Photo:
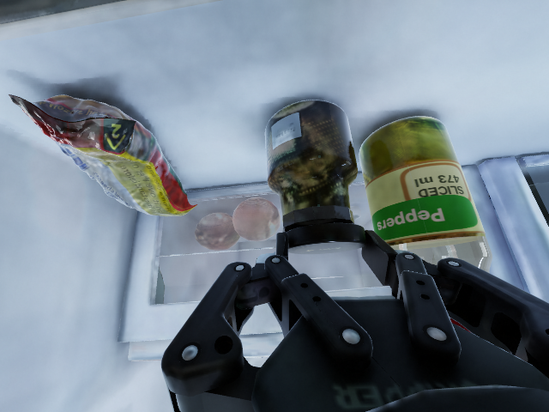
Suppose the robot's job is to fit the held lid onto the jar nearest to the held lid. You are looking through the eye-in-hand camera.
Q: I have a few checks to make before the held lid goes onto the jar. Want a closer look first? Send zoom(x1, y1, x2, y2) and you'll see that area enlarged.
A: zoom(260, 140, 420, 300)
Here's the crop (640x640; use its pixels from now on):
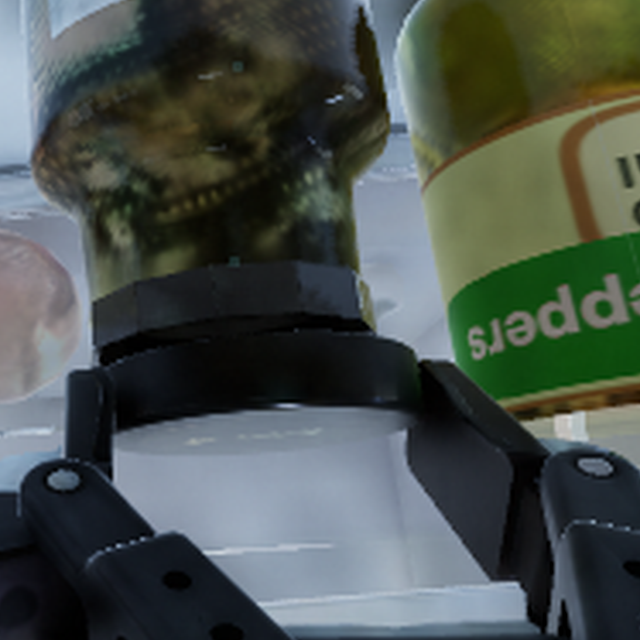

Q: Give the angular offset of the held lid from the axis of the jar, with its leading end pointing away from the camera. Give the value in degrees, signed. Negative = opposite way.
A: 1

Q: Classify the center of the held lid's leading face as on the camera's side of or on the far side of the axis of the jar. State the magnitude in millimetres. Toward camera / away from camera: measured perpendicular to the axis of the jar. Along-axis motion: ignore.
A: Unclear from this view: probably between 7.0 mm to the camera's side and 6.0 mm to the far side. A closer look or another angle would help.

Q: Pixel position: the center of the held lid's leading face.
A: (249, 371)

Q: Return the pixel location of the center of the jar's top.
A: (229, 350)

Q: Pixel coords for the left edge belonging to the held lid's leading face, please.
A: (95, 384)

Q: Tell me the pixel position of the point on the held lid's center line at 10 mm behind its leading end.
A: (255, 424)

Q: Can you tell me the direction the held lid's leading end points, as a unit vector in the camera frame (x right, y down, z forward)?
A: [-0.04, -0.94, 0.33]

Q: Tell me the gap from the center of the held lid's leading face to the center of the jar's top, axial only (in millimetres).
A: 3.6 mm

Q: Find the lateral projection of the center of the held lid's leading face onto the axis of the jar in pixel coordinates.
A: (231, 369)

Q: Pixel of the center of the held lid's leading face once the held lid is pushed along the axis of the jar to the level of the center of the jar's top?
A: (246, 352)

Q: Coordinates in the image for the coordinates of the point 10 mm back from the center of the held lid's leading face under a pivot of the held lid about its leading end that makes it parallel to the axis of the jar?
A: (255, 425)
